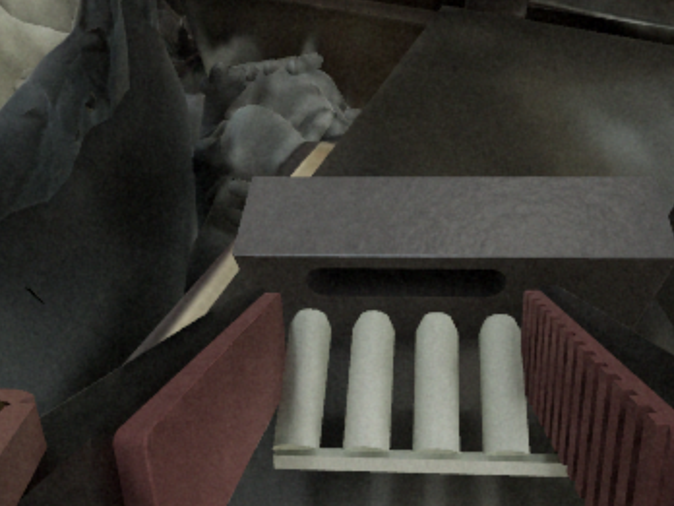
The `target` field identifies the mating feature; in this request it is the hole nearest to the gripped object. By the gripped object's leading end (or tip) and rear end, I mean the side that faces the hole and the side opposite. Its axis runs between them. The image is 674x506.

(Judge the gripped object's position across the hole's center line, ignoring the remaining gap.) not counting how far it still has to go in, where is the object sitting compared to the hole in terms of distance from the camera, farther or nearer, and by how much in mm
nearer, 14.2 mm
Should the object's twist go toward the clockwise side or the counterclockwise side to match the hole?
counterclockwise
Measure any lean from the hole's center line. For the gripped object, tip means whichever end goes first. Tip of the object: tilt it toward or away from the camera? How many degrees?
Away, 6°
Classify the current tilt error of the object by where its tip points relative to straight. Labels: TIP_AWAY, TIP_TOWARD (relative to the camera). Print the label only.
TIP_TOWARD
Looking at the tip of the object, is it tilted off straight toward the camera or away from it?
Toward
